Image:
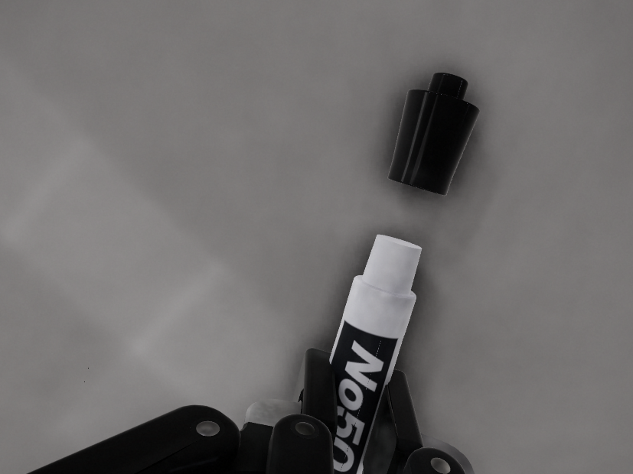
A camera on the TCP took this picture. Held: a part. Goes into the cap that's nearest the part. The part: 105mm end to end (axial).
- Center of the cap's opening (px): [416, 187]
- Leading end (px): [399, 241]
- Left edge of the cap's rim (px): [391, 179]
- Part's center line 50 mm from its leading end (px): [344, 418]
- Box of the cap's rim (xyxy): [391, 180, 441, 194]
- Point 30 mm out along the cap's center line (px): [381, 296]
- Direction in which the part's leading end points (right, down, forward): [0.28, -0.95, -0.13]
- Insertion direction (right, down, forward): [0.28, -0.95, -0.13]
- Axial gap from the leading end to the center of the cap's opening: 14 mm
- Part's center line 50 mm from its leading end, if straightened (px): [343, 417]
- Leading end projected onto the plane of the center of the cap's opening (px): [416, 187]

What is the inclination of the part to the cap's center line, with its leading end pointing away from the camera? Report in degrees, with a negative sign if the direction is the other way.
0.4

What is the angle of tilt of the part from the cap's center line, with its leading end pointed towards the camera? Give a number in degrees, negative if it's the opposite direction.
-0.4
